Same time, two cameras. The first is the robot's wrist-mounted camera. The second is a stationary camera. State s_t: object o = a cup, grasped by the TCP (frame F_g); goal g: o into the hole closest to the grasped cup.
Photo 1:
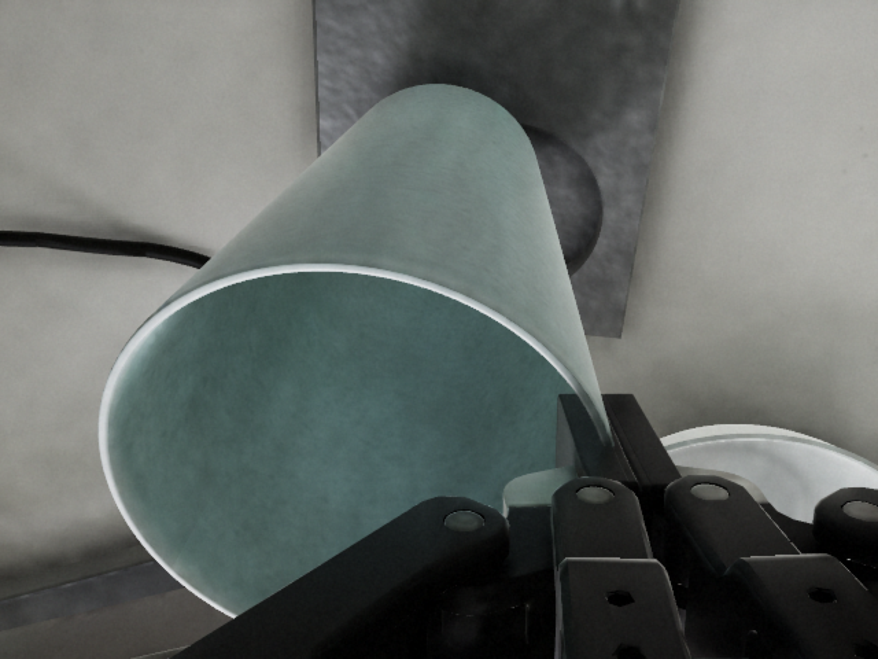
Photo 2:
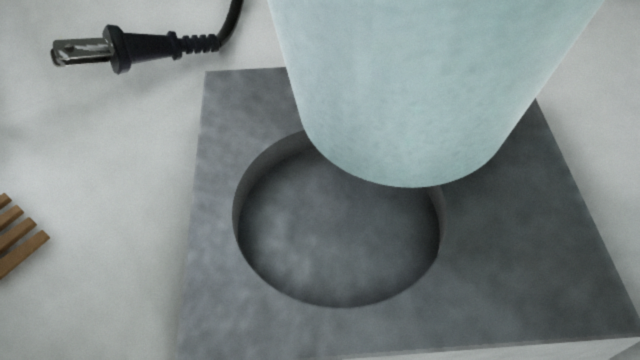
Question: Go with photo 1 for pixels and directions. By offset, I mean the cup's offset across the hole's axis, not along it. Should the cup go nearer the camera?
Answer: No

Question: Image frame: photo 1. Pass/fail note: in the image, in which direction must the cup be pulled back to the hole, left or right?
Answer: Right

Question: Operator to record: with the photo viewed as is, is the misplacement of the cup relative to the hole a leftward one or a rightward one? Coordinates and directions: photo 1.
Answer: Leftward
